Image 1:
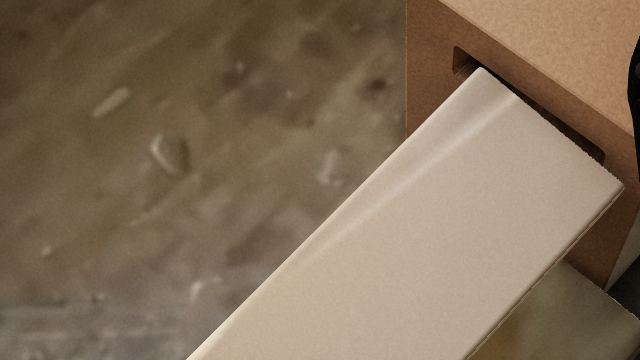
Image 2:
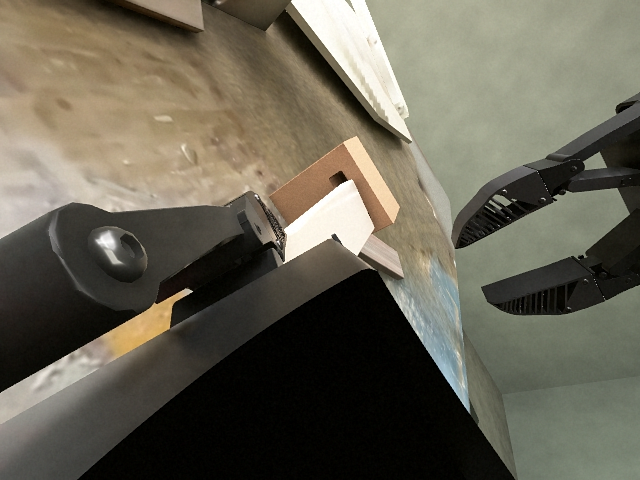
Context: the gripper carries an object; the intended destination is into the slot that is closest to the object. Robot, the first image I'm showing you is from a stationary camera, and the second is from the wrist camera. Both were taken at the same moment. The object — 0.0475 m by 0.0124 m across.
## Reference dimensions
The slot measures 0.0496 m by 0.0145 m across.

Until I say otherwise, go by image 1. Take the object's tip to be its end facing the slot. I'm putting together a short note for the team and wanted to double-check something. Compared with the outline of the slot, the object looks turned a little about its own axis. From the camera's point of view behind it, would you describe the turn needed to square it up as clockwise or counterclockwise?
Counterclockwise
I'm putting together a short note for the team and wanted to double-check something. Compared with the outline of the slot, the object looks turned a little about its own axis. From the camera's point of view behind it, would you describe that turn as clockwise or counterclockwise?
Clockwise
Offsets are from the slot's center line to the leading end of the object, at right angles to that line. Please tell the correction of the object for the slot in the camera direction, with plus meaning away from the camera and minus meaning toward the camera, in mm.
+5.6 mm
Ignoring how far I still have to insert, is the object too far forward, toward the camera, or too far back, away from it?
It's too far forward.
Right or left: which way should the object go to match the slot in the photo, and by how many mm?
Left, 8.0 mm
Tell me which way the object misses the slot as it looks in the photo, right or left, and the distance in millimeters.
Right, 8.0 millimeters
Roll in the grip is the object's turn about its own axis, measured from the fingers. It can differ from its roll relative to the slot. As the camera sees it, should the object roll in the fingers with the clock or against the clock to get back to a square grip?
against the clock
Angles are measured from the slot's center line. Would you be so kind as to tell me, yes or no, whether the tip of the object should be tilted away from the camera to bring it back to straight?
Yes
